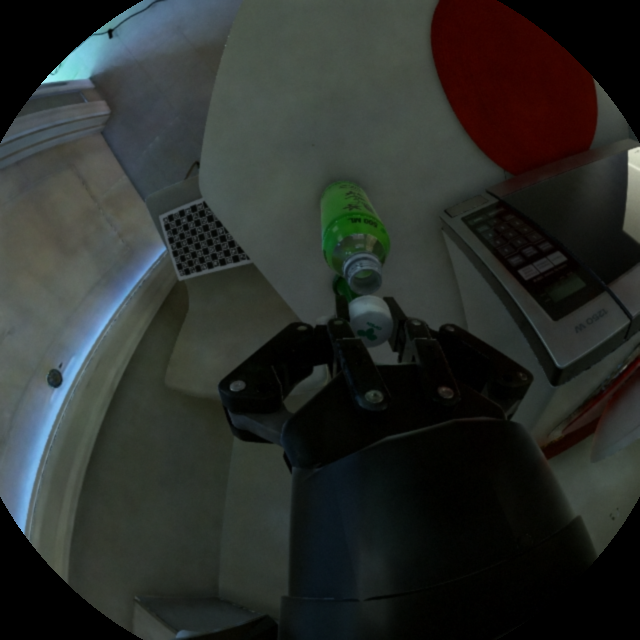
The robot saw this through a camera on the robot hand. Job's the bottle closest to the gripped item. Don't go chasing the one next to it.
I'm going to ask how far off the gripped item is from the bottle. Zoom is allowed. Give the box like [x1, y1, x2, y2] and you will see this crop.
[300, 240, 410, 350]
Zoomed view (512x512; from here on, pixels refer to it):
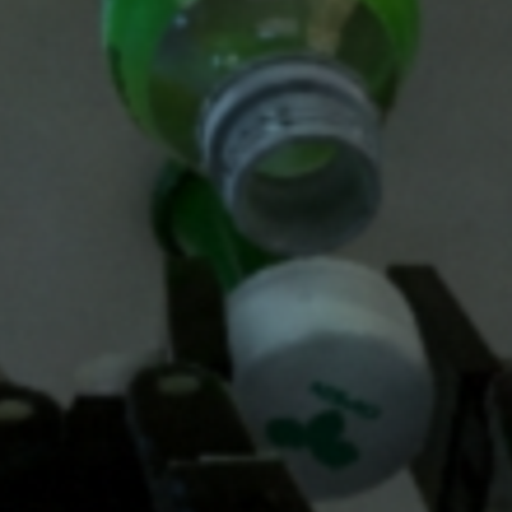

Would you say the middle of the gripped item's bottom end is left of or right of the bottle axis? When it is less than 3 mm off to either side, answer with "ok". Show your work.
Leading end at (309,344), bottle at (307,198)
Gap along the axis ≈ 35.7 mm
Pushed straight on, it lands at (277,194)
Its miss has a component of 27.5 px left
Scale that way ≈ 6.12 px/mm
Offset = 27.5 / 6.12 = 4.5 mm
So: left

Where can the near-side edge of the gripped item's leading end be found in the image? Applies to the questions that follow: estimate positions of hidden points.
(288,256)

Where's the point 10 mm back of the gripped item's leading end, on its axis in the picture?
(319,388)

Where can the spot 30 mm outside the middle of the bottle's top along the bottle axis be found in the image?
(336,320)

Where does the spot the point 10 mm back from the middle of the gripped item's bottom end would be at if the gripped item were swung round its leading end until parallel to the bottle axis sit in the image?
(319,395)

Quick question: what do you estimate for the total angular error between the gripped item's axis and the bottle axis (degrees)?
6

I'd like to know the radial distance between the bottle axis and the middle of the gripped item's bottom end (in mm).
4.9
